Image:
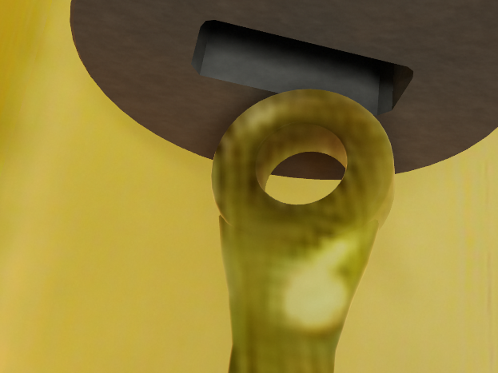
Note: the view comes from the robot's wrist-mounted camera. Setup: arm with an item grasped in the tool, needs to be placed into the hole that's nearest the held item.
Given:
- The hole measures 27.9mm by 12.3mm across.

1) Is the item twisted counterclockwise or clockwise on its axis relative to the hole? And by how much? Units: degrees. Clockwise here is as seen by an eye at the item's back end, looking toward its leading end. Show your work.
Across its leading end, its midline runs from [271, 100] to [354, 100]
Matched to the hole, that would run from [272, 91] to [352, 109]
So it's rolled about 22° counterclockwise
Final answer: Counterclockwise, 22°

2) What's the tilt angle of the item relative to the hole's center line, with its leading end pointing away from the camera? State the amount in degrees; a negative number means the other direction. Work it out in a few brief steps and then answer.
Leading end at [313, 100]
30 mm back along its center line: [288, 320]
If it were straight, that would be at [286, 319]
The difference has a component of 1.3 px farther from the camera
At about 3.03 px/mm, that's 1.3 / 3.03 = 0.4 mm
Its back end leans asin(0.4 / 30) = 1° that way, so its leading end points closer to the camera
Final answer: -1

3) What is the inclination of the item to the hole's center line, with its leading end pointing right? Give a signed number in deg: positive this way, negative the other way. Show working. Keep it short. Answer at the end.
Leading end at [313, 100]
30 mm back along its center line: [288, 320]
If it were straight, that would be at [286, 319]
The difference has a component of 1.5 px right
At about 8.84 px/mm, that's 1.5 / 8.84 = 0.2 mm
Its back end leans asin(0.2 / 30) = 0° that way
Final answer: 0

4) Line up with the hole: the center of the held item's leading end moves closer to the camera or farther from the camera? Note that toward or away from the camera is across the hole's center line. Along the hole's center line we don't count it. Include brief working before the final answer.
Leading end at [313, 100], hole at [301, 71]
Gap along the axis ≈ 1.2 mm
Pushed straight in, it lands at [313, 93]
Its miss has a component of 20.7 px farther from the camera
Scale that way ≈ 4.32 px/mm
Offset = 20.7 / 4.32 = 4.8 mm
Final answer: Closer

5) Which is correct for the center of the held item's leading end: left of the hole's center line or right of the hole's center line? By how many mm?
Right, 2.0 mm

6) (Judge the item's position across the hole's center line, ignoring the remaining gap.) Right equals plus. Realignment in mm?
-2.0 mm
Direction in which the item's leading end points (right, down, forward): [0.06, -0.81, 0.58]
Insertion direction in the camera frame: [0.06, -0.80, 0.59]
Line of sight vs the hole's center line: 54°
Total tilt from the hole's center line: 1°
